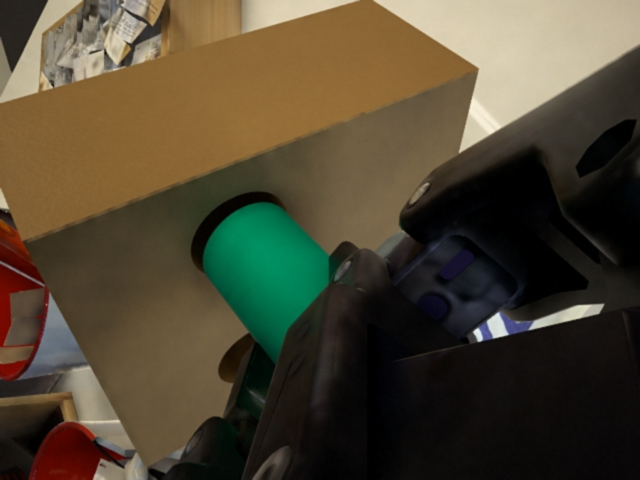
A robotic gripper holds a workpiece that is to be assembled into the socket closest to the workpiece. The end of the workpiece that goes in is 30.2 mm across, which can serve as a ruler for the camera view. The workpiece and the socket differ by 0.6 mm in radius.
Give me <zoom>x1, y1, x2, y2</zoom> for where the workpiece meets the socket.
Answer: <zoom>130, 130, 320, 320</zoom>
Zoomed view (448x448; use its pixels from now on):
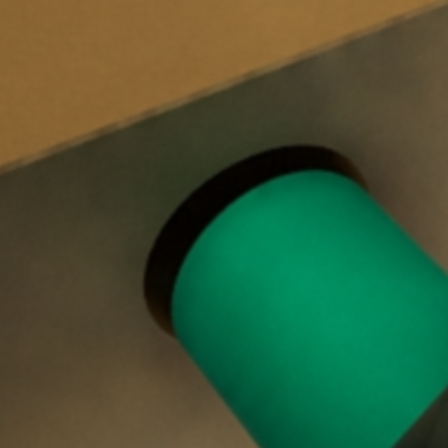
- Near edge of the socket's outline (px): (208, 178)
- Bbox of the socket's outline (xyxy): [143, 144, 369, 344]

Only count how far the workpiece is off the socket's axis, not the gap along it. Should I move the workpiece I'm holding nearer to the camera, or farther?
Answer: I should move it nearer.

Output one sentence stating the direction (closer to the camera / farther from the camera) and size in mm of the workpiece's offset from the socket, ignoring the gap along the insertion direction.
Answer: The workpiece is 2.2 mm farther from the camera.
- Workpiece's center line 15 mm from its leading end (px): (341, 342)
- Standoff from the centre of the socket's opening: 2.4 mm
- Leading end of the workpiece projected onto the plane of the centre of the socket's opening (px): (267, 258)

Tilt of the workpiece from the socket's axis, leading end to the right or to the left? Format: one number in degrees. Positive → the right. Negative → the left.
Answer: -4

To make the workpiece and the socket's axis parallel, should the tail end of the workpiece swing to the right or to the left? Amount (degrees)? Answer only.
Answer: 4° left
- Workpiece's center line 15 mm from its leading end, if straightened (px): (335, 349)
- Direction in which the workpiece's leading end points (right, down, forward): [-0.59, -0.56, 0.58]
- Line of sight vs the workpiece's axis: 50°
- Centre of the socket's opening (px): (261, 249)

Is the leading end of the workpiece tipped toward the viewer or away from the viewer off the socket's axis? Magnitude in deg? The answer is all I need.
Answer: 2° away
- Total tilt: 4°
